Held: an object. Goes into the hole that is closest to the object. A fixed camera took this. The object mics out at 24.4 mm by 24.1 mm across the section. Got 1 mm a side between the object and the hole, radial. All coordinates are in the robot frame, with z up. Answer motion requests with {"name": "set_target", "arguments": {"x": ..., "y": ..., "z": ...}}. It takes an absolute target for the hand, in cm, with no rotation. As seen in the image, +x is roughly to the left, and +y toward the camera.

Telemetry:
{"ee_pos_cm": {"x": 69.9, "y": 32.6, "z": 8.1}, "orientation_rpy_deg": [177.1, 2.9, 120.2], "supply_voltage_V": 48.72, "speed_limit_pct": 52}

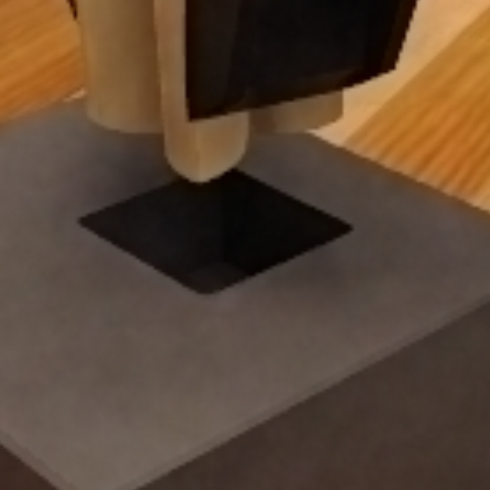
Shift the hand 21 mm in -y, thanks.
{"name": "set_target", "arguments": {"x": 69.9, "y": 30.5, "z": 8.1}}

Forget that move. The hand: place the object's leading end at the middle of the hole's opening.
{"name": "set_target", "arguments": {"x": 69.9, "y": 32.9, "z": 6.7}}
